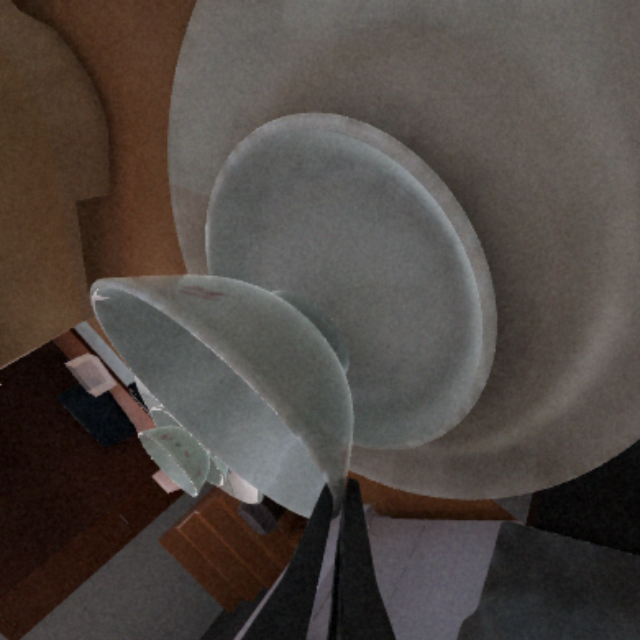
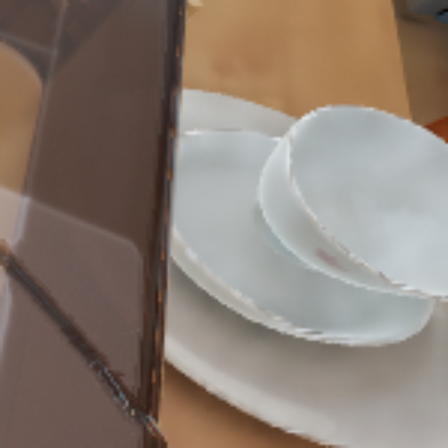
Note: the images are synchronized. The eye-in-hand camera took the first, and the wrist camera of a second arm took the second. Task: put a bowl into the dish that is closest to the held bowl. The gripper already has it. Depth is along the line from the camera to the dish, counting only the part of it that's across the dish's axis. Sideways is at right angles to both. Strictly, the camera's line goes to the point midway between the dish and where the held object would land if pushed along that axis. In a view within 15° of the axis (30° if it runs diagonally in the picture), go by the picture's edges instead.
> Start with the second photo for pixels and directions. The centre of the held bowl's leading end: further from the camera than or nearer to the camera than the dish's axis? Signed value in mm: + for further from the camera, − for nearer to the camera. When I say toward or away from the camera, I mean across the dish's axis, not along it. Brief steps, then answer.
The second photo: leading end at [295, 229], dish at [289, 225]
The first photo: leading end at [304, 339], dish at [317, 329]
Let g be the gap along the axis, d the offset away from the second photo's camera, and s the offset downward in the second photo
s ≈ 3.4 mm
In the second photo it looks 0.7 mm out along the axis: 0.79 g + 0.61 d = 0.7
In the first photo it looks 7.5 mm out along the axis: 0.73 g - 0.56 d + 0.39 s = 7.5
Solving: g = 4.7 mm, d = -4.9 mm
Answer: -4.9
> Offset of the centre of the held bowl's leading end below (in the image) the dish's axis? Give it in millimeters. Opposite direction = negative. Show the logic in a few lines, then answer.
Leading end at [295, 229], dish at [289, 225]
Gap along the axis ≈ 4.7 mm
Pushed straight in, it lands at [288, 232]
Its miss has a component of 6.8 px toward the bottom of the picture
Scale that way ≈ 2.01 px/mm
Offset = 6.8 / 2.01 = 3.4 mm
Answer: 3.4
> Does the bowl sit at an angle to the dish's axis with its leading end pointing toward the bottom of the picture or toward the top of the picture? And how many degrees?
7° up
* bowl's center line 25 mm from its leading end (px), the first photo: [269, 370]
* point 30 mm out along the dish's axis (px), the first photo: [274, 361]
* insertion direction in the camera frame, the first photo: [0.57, -0.56, 0.60]
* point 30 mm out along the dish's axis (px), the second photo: [334, 203]
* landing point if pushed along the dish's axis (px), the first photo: [310, 334]
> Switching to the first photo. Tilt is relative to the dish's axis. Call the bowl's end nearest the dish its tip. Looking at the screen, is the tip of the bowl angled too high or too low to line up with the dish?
Too high
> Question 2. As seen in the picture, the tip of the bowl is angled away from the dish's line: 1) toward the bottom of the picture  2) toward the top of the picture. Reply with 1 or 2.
2
